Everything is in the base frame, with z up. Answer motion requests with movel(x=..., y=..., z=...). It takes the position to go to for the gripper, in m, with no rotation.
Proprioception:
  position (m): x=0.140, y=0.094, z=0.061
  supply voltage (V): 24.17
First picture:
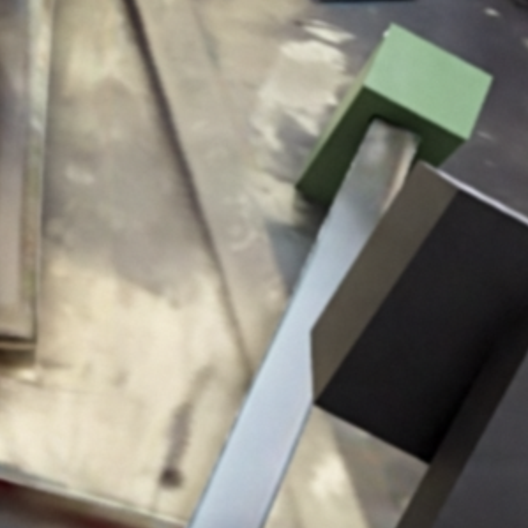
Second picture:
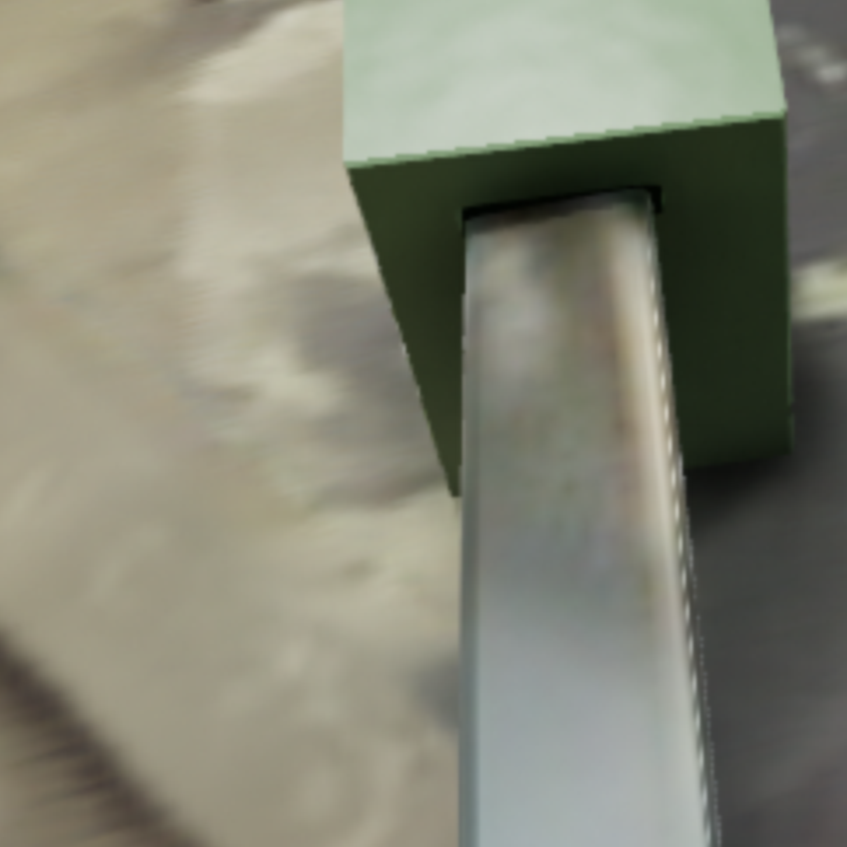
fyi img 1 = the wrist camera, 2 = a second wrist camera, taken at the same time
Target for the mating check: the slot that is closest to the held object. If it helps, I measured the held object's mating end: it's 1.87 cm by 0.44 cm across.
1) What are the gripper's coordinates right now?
x=0.140, y=0.094, z=0.061
